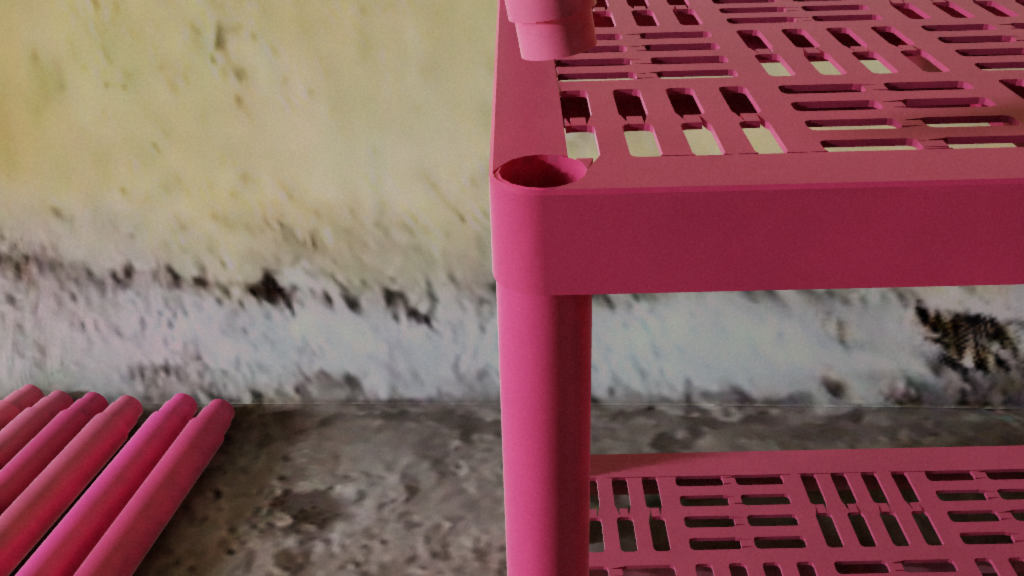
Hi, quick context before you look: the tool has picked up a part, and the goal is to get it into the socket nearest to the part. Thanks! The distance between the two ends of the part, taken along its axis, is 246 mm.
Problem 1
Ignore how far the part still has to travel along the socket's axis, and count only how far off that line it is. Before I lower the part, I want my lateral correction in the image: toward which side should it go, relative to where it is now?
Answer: The left.
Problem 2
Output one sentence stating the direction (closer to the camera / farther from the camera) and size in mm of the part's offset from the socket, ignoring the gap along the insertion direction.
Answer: The part is 5.0 mm farther from the camera.
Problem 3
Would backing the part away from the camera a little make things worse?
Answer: Yes
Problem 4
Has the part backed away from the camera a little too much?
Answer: Yes
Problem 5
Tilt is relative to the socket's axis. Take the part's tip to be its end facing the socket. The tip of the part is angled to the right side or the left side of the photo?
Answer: It is angled to the right side.
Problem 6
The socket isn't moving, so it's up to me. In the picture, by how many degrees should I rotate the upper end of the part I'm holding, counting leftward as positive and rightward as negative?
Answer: -10°
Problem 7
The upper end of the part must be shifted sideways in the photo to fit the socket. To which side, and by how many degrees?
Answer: Right, 10°
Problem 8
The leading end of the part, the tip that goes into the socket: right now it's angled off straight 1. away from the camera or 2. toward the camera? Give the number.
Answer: 2
